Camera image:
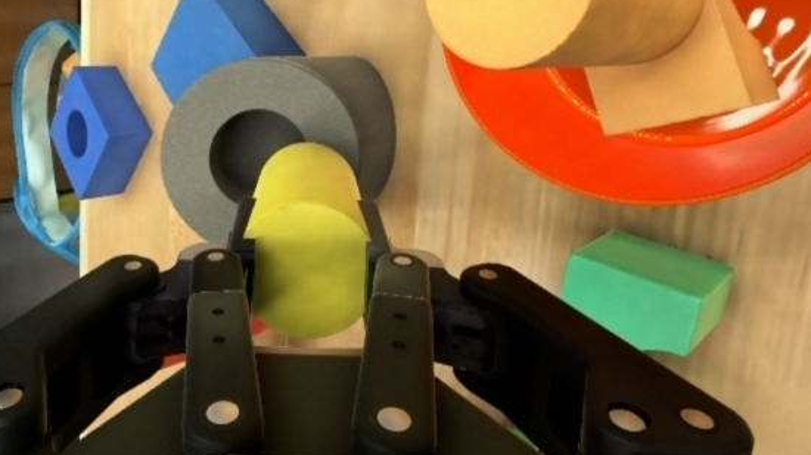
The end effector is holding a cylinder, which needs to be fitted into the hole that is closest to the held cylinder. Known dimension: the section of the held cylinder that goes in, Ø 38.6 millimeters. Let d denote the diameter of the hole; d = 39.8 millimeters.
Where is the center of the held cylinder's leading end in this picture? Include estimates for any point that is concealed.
(307, 191)
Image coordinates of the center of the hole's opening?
(259, 159)
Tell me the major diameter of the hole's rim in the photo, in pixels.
102
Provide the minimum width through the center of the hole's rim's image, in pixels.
99
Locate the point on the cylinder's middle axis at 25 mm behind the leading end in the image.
(307, 211)
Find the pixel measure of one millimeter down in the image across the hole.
2.5
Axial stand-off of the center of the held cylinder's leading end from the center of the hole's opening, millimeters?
Hard to tell from nearly end-on: probably 0 to 15 mm. A look from the side would help.
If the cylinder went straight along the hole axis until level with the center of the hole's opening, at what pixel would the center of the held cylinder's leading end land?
(307, 188)
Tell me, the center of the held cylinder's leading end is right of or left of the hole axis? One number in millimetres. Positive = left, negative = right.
-19
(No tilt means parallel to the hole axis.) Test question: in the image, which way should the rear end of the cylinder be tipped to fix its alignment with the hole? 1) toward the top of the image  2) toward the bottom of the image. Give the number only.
1
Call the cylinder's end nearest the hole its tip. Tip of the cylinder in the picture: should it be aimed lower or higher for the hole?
lower
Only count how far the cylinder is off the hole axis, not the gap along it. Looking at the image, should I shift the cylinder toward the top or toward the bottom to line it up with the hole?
Shift it toward the top of the image.
